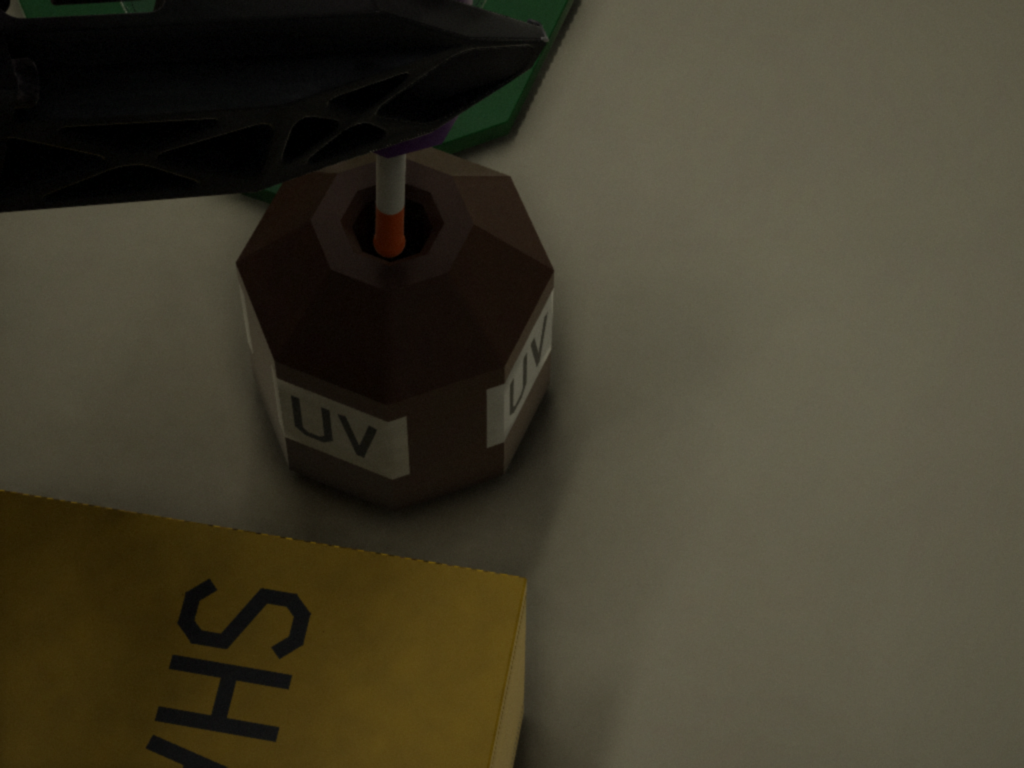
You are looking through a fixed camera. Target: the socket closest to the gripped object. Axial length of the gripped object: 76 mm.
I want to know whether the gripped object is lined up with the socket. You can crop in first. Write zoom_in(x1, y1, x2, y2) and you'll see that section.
zoom_in(260, 160, 560, 460)
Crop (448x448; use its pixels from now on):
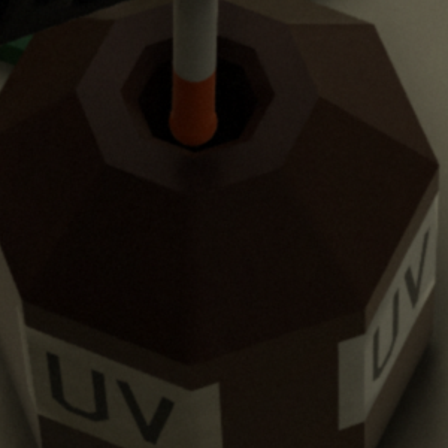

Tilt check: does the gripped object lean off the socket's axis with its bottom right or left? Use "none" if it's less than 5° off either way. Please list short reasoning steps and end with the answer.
Bottom at [192, 135]
20 mm back along its center line: [195, 14]
If it were straight, that would be at [185, 16]
The difference has a component of 10.1 px right
At about 10.92 px/mm, that's 10.1 / 10.92 = 0.9 mm
Its top leans asin(0.9 / 20) = 3° that way, so its bottom points left
So: none

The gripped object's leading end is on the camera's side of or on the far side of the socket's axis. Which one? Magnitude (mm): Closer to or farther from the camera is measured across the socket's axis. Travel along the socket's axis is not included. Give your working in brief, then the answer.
Bottom at [192, 135], socket at [197, 93]
Gap along the axis ≈ 2.5 mm
Pushed straight in, it lands at [193, 148]
Its miss has a component of 55.6 px towards the camera
Scale that way ≈ 8.65 px/mm
Offset = 55.6 / 8.65 = 6.4 mm
So: 6.4 mm to the camera's side
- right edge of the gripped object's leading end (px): [215, 134]
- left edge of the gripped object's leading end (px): [170, 135]
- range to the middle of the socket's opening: 38.6 cm
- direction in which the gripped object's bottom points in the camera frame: [-0.05, 0.51, 0.86]
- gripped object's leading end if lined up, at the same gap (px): [196, 79]
